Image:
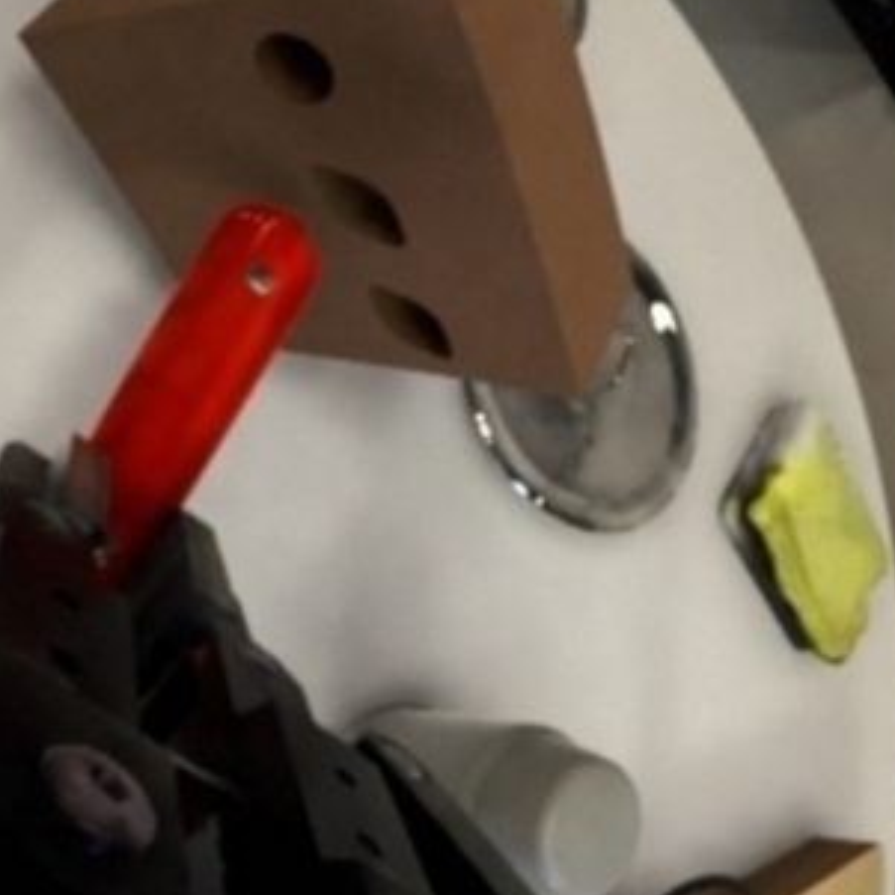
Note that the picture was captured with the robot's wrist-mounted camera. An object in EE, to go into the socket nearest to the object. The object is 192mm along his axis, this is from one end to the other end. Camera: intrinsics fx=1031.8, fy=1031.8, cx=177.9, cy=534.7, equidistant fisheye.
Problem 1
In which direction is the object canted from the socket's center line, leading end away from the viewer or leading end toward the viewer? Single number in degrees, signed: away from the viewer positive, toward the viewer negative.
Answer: -1.1
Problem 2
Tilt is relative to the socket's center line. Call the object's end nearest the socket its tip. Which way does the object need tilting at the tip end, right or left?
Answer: Right
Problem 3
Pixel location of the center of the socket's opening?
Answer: (358, 206)
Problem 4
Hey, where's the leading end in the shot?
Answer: (288, 219)
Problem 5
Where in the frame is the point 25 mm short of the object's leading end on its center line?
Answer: (220, 329)
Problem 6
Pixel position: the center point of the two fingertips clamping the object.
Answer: (102, 529)
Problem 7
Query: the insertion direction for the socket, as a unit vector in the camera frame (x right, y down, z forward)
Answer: [0.52, -0.80, 0.30]
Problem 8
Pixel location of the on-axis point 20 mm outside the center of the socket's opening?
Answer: (305, 284)
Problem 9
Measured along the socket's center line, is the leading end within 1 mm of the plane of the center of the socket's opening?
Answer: no
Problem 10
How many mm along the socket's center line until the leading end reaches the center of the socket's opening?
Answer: 9.7 mm
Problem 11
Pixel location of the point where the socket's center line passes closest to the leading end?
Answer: (333, 243)
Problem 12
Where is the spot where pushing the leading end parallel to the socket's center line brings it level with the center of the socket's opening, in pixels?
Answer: (314, 183)
